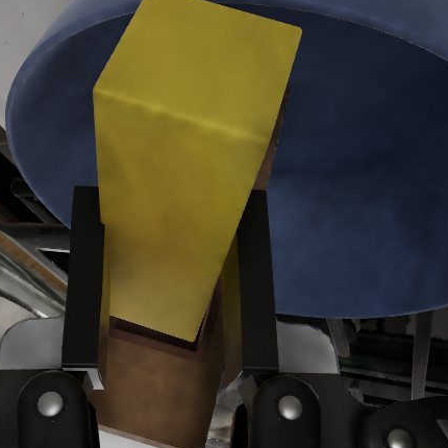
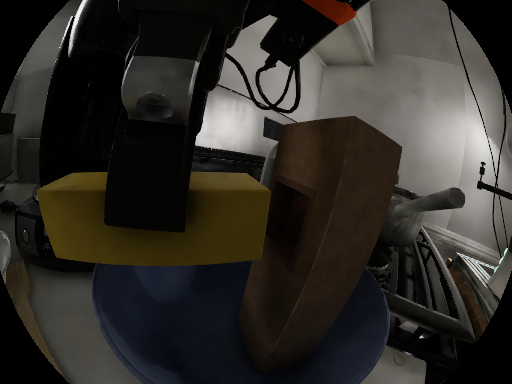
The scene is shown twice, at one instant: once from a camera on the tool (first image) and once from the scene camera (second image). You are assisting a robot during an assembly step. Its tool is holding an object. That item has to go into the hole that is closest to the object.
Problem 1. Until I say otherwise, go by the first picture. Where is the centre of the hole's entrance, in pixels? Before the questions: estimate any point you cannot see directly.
(166, 299)
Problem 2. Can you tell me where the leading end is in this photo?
(163, 289)
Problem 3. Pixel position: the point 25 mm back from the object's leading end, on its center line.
(171, 245)
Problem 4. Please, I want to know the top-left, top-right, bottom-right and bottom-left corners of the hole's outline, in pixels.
(137, 248), (218, 272), (197, 352), (111, 327)
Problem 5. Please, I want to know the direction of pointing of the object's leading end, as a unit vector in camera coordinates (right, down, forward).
[-0.09, 0.45, 0.89]
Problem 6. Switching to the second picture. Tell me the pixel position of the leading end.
(253, 212)
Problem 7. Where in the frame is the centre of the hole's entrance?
(283, 219)
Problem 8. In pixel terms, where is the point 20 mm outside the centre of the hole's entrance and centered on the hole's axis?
(238, 215)
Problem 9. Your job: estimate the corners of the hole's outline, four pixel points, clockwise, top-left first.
(277, 181), (310, 197), (290, 264), (265, 233)
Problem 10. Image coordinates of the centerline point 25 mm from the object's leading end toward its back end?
(188, 214)
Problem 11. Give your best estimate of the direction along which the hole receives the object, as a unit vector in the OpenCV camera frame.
[0.93, 0.12, 0.35]
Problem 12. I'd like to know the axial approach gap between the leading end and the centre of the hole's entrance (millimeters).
14.8
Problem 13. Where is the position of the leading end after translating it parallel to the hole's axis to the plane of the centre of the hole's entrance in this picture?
(286, 215)
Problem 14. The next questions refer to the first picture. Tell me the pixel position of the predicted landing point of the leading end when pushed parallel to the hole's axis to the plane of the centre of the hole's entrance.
(160, 304)
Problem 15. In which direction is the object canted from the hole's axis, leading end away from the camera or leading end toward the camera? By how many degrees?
7 degrees toward
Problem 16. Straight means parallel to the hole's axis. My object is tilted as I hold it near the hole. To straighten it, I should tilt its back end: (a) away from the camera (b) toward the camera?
b
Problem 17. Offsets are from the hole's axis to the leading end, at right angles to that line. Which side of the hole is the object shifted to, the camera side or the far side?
The camera side, 2.3 mm.
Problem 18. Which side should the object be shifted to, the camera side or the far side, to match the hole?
The far side, 2.3 mm.
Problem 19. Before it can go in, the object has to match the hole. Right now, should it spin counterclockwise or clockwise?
counterclockwise
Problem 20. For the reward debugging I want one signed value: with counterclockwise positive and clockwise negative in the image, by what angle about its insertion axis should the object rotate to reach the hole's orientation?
3°
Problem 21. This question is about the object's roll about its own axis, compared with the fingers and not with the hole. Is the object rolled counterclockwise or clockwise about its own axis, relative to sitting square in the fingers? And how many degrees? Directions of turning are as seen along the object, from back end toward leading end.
18 degrees clockwise
